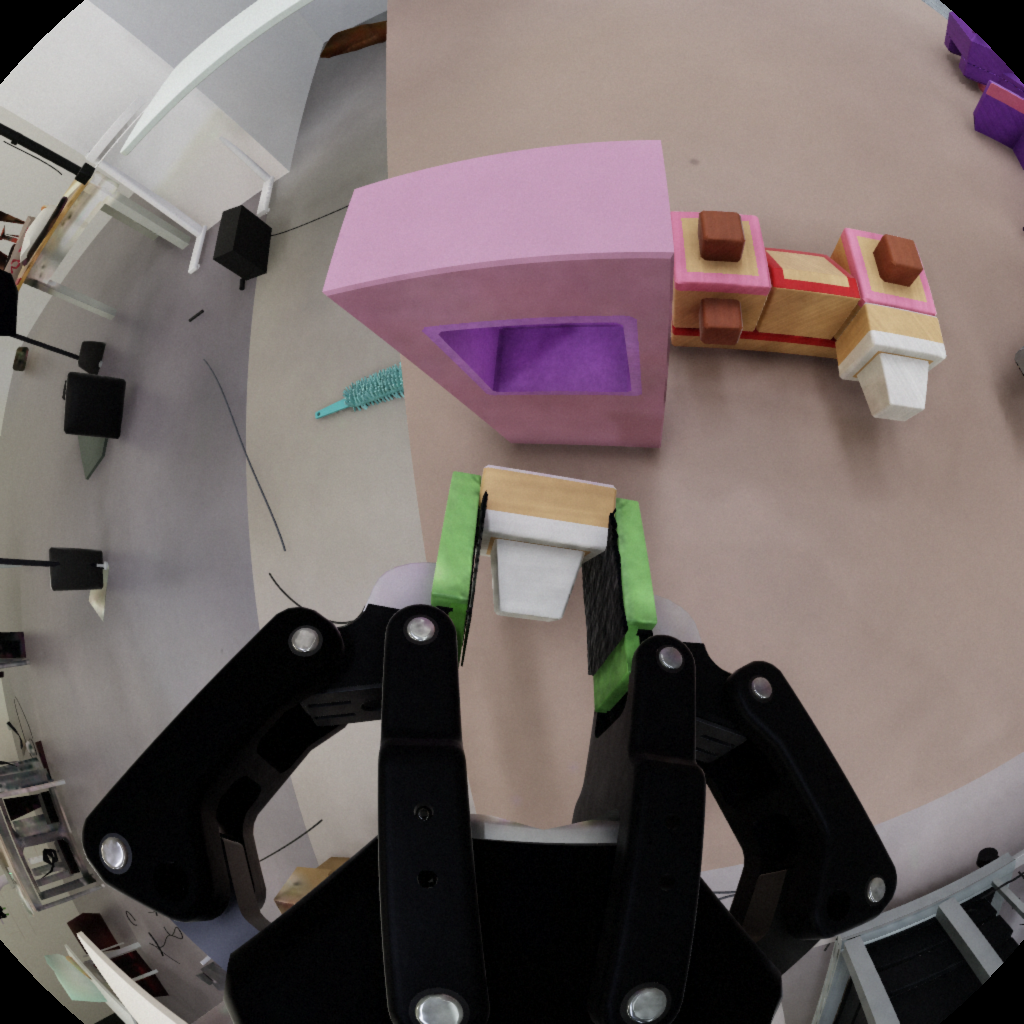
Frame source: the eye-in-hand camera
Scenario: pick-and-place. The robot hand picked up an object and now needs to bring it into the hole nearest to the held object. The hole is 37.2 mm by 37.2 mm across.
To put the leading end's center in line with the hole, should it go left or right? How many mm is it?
Left, 1.4 mm

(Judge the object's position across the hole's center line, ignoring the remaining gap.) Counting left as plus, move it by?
1.4 mm

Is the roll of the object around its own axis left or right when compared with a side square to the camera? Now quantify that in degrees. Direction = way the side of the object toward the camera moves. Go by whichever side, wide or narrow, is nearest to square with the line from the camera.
Right, 7 degrees

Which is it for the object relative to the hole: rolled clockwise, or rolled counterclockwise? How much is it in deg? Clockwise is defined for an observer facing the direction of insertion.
Clockwise, 21 degrees

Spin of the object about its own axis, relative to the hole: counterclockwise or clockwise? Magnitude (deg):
Clockwise, 21 degrees

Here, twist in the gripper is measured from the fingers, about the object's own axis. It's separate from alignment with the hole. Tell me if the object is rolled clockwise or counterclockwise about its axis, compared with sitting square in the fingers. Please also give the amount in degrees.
Counterclockwise, 1 degree

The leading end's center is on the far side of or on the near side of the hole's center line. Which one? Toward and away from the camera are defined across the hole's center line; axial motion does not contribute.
Far side

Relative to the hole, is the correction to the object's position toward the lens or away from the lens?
Toward the lens

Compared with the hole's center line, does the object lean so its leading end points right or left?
Right

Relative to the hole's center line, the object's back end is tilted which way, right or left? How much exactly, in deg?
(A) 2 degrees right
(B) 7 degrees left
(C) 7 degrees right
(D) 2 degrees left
D

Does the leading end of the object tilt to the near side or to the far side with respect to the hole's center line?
Far side

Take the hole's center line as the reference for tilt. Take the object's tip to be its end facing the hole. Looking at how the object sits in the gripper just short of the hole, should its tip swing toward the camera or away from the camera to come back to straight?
Its tip should swing 11° toward the camera.
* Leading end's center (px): (541, 493)
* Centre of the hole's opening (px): (545, 363)
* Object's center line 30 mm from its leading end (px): (527, 609)
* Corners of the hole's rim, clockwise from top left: (435, 332), (622, 322), (631, 392), (494, 392)
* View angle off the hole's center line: 67 degrees
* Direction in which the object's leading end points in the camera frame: [0.13, -0.95, 0.27]
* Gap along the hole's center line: 27.2 mm
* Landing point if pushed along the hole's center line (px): (549, 394)
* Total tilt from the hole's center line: 12 degrees
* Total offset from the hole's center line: 21.5 mm
